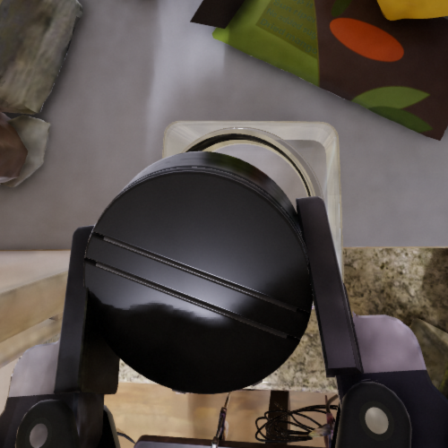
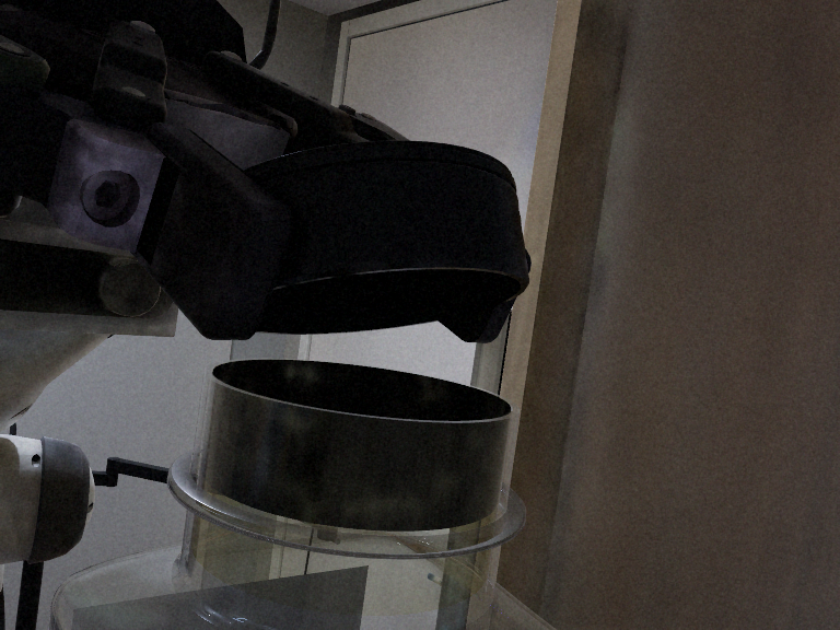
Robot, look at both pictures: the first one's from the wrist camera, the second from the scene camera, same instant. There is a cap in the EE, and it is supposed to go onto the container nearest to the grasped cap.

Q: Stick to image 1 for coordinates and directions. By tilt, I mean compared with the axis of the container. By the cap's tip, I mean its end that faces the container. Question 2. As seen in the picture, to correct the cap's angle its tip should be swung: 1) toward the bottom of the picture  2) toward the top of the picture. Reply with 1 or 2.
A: 1
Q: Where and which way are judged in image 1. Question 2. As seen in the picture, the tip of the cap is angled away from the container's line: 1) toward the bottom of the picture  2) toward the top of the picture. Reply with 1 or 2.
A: 2
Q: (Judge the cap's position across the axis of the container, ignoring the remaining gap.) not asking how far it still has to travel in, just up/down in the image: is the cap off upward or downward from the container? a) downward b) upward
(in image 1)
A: a
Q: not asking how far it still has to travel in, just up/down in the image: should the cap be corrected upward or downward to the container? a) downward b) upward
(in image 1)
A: b
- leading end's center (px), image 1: [203, 248]
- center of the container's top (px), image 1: [233, 210]
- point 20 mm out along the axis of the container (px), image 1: [224, 212]
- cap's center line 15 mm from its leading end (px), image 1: [196, 275]
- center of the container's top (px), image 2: [364, 385]
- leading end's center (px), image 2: [374, 306]
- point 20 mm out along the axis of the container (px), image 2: [381, 264]
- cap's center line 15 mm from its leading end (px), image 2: [365, 226]
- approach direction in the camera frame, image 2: [-0.14, 0.99, 0.05]
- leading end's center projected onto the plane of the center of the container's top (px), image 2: [364, 374]
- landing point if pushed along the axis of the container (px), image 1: [211, 243]
